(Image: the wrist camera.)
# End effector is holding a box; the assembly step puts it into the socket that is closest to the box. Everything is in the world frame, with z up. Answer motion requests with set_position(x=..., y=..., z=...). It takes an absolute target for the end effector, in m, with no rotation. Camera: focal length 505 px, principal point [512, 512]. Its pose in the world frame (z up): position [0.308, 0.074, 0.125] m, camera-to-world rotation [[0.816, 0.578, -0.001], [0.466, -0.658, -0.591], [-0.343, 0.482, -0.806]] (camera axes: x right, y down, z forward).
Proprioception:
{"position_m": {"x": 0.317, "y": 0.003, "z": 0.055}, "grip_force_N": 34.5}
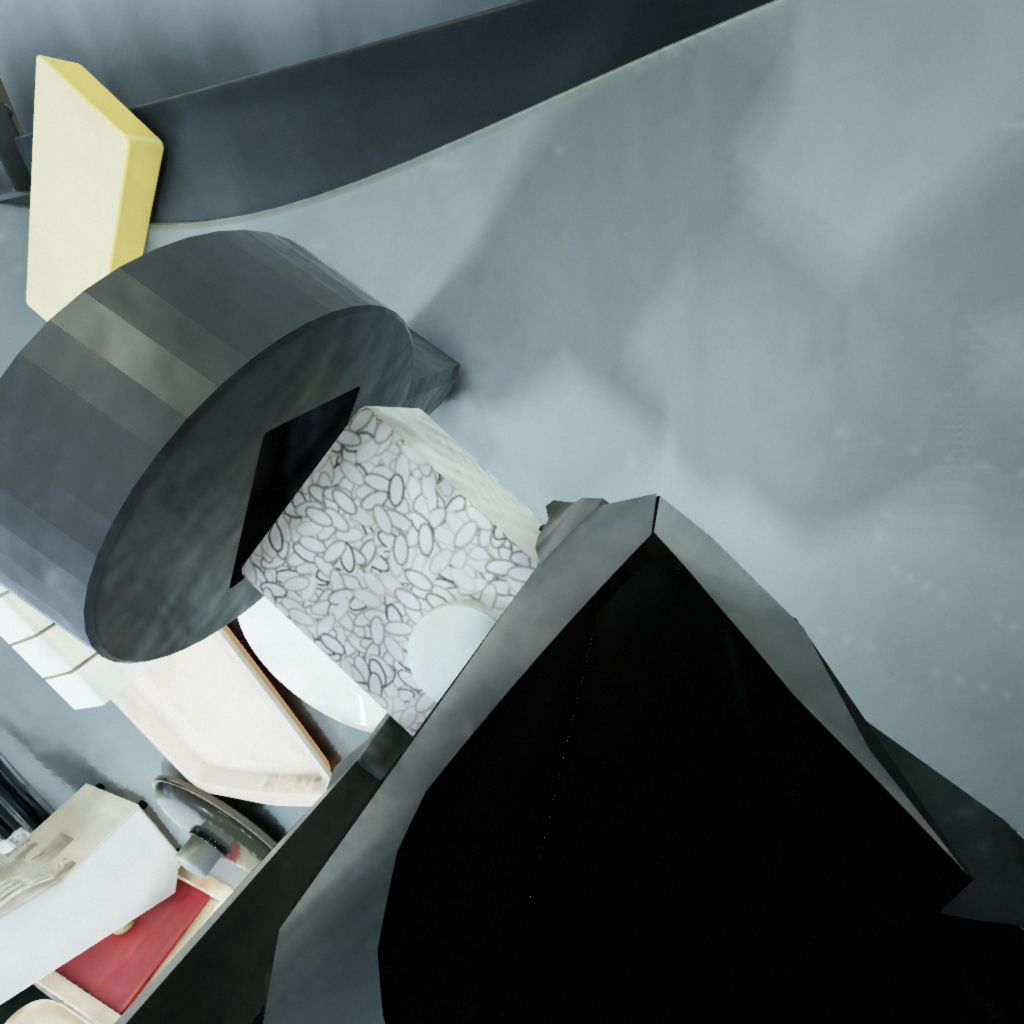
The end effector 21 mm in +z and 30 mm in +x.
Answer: set_position(x=0.347, y=0.003, z=0.076)

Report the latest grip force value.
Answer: 34.5 N

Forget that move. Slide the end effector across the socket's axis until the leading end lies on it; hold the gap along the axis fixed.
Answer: set_position(x=0.317, y=-0.001, z=0.058)
